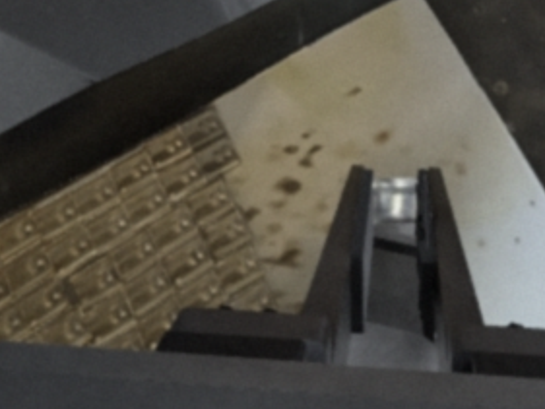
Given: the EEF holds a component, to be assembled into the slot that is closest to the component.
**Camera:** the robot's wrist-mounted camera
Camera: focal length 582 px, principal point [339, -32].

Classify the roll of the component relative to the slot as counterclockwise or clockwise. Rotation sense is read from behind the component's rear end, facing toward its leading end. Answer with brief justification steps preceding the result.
Across its leading end, its midline runs from [370, 222] to [421, 220]
Matched to the slot, that would run from [370, 219] to [422, 222]
So it's rolled about 9° counterclockwise
Answer: Counterclockwise

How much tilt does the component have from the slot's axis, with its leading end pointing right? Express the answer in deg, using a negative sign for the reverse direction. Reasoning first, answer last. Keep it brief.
Leading end at [395, 221]
10 mm back along its center line: [395, 189]
If it were straight, that would be at [401, 189]
The difference has a component of 5.9 px left
At about 3.35 px/mm, that's 5.9 / 3.35 = 1.8 mm
Its rear end leans asin(1.8 / 10) = 10° that way, so its leading end points right
Answer: 10

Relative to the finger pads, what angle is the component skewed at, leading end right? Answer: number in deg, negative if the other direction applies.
0

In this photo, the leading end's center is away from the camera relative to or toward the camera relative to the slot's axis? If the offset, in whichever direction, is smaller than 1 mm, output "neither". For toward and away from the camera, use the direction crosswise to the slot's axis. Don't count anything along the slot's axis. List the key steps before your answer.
Leading end at [395, 221], slot at [391, 246]
Gap along the axis ≈ 8.0 mm
Pushed straight in, it lands at [391, 245]
Its miss has a component of 0.1 px away from the camera
Scale that way ≈ 1.72 px/mm
Offset = 0.1 / 1.72 = 0.1 mm
Answer: neither

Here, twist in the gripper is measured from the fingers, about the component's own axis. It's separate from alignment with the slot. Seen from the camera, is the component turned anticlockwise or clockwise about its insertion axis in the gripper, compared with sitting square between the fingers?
Anticlockwise
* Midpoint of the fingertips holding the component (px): [395, 199]
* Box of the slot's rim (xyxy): [362, 234, 420, 258]
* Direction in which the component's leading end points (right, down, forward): [0.01, 1.00, 0.09]
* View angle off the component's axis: 61°
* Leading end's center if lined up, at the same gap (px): [396, 221]
